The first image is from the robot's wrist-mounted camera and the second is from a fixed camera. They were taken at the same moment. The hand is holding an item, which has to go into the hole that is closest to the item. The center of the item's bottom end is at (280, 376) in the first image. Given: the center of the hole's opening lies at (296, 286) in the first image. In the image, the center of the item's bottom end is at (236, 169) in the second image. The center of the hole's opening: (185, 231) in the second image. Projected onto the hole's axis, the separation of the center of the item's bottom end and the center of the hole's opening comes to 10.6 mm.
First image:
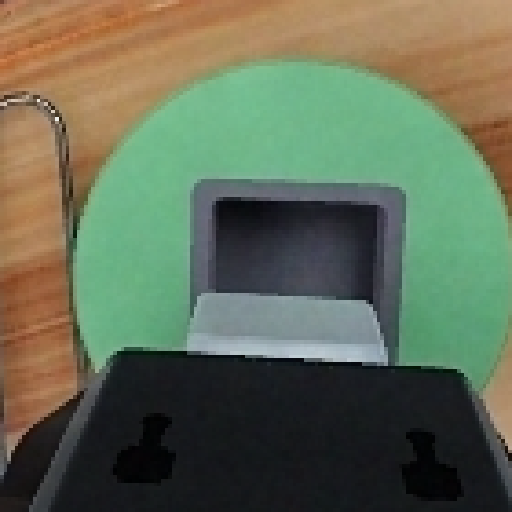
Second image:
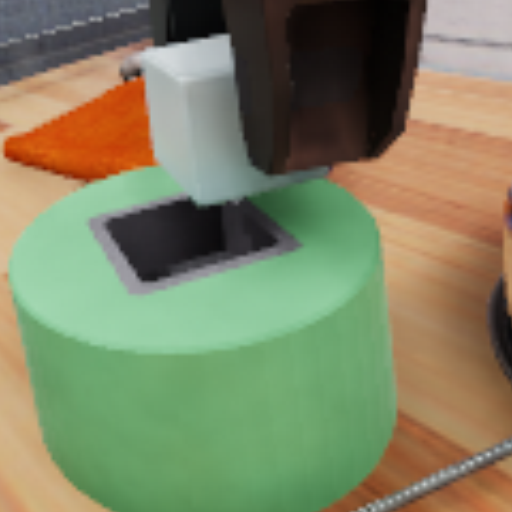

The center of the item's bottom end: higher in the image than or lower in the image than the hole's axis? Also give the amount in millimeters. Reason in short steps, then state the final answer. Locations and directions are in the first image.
Leading end at (280, 376), hole at (296, 286)
Gap along the axis ≈ 10.6 mm
Pushed straight in, it lands at (281, 356)
Its miss has a component of 69.8 px down in the image
Scale that way ≈ 6.32 px/mm
Offset = 69.8 / 6.32 = 11.0 mm
=> 11.0 mm lower
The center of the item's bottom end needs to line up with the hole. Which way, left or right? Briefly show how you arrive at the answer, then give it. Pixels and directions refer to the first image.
Leading end at (280, 376), hole at (296, 286)
Gap along the axis ≈ 10.6 mm
Pushed straight in, it lands at (281, 356)
Its miss has a component of 15.0 px left
Scale that way ≈ 6.53 px/mm
Offset = 15.0 / 6.53 = 2.3 mm
=> right
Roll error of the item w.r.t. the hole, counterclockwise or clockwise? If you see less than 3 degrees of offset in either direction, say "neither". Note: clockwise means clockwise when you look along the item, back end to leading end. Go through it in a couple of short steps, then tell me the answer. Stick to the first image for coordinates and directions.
Across its leading end, its midline runs from (195, 371) to (366, 382)
Matched to the hole, that would run from (195, 374) to (366, 379)
So it's rolled about 2° clockwise
=> neither
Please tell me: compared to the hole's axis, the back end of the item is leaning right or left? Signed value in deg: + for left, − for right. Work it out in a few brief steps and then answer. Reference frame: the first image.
Leading end at (280, 376)
10 mm back along its center line: (280, 400)
If it were straight, that would be at (280, 399)
The difference has a component of 0.4 px left
At about 7.38 px/mm, that's 0.4 / 7.38 = 0.1 mm
Its back end leans asin(0.1 / 10) = 1° that way, so its leading end points right
=> +1
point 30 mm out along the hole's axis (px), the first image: (298, 339)
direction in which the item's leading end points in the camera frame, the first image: [0.00, -0.31, 0.95]
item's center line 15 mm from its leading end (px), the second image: (227, 93)
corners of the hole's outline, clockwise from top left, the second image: (101, 221), (219, 189), (282, 244), (142, 285)
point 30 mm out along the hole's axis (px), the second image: (162, 81)
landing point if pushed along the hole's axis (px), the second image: (243, 220)
